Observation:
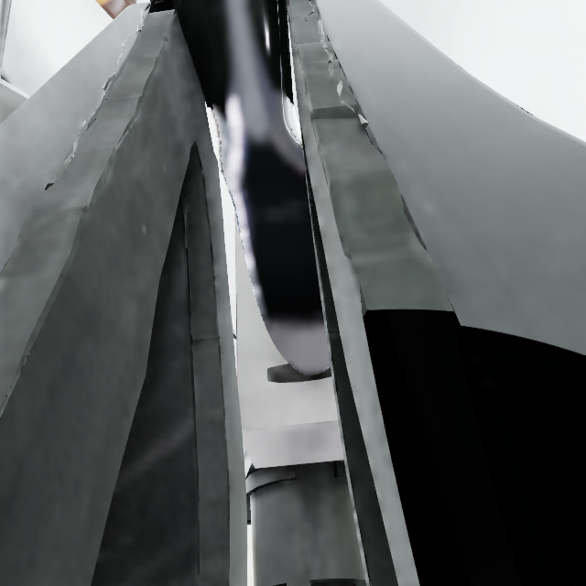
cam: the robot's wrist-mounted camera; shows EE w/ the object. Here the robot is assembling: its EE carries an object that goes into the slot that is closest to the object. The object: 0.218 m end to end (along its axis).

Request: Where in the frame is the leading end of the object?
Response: [312, 374]
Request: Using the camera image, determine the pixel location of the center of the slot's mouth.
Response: [303, 371]
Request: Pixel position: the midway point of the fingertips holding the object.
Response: [242, 43]
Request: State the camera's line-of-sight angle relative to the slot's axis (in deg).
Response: 27°
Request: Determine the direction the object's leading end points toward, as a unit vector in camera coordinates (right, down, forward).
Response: [0.07, 0.39, 0.92]
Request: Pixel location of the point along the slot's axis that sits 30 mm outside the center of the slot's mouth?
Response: [293, 316]
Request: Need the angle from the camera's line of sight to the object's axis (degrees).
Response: 15°
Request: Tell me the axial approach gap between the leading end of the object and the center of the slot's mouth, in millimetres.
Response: 0 mm
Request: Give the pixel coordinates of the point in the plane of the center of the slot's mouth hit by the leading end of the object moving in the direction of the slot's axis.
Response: [312, 374]
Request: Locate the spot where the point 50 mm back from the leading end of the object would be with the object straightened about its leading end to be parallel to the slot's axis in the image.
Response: [295, 271]
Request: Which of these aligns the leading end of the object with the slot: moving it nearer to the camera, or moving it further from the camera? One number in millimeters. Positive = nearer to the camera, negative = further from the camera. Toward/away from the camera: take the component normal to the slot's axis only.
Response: -2
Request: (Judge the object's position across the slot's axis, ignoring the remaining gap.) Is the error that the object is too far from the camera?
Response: No
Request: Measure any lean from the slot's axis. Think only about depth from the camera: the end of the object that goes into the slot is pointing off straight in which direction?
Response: Away from the camera
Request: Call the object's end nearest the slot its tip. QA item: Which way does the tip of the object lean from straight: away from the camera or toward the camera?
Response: The tip leans 11° away from the camera.
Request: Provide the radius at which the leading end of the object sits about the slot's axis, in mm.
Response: 3 mm
